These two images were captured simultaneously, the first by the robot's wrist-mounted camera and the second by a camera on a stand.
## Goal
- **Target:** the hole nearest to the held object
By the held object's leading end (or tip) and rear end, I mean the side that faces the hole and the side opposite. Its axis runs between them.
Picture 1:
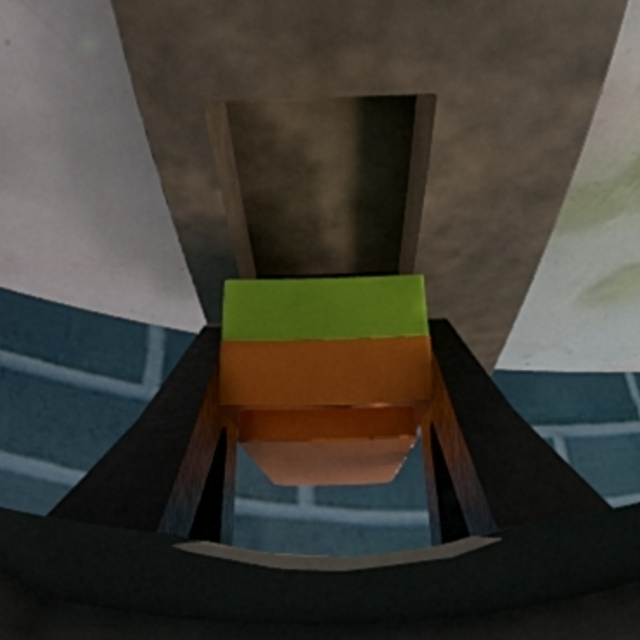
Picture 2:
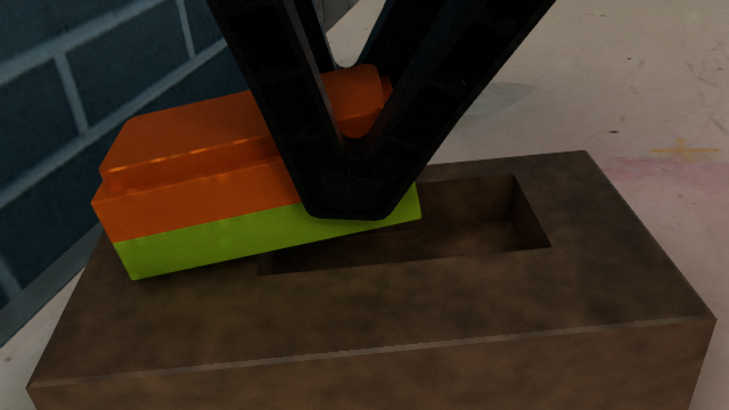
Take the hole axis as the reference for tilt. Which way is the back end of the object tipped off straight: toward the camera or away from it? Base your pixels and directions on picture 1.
The back end is tipped away from the camera.
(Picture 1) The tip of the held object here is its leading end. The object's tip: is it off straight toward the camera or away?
Toward, by 8°.
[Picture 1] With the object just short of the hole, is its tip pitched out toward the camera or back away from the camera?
Out toward the camera
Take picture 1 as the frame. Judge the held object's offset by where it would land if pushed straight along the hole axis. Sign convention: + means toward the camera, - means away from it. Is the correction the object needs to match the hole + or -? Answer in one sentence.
The correction is +.
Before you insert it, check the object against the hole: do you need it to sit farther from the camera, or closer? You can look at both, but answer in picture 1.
Closer
